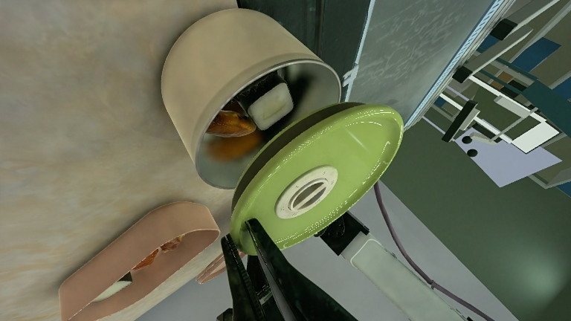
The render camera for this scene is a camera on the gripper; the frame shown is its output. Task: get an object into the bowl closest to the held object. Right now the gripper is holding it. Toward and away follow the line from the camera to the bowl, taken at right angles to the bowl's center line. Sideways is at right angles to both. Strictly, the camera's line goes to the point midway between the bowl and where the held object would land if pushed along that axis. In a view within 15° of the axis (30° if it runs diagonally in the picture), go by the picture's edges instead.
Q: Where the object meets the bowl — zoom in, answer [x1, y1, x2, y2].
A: [100, 0, 410, 310]
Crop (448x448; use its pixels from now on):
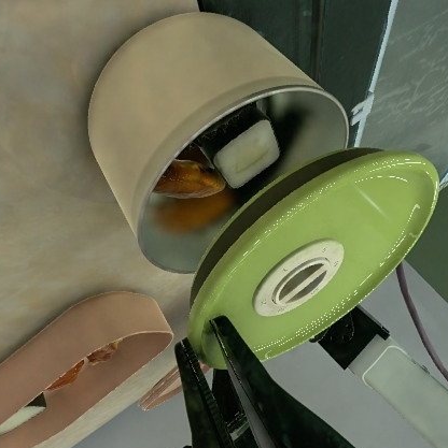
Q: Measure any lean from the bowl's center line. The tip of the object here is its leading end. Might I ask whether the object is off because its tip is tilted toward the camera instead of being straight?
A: No
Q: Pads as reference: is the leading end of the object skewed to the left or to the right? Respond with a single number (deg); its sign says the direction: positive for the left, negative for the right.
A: -1
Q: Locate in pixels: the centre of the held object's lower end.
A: (305, 255)
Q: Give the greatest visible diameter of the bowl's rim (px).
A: 239 px
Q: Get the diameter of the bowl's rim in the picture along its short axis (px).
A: 129 px
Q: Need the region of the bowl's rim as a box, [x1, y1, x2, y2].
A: [141, 90, 343, 271]
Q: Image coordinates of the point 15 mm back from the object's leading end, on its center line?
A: (326, 281)
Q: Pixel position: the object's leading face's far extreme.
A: (330, 287)
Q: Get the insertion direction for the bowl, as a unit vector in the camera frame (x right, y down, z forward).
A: [-0.57, -0.72, 0.40]
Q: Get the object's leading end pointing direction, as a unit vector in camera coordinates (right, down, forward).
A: [-0.51, -0.65, 0.56]
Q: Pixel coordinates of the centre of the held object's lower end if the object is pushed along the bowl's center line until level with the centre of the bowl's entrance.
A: (257, 197)
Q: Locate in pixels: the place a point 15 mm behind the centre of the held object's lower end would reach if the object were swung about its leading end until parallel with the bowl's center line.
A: (327, 282)
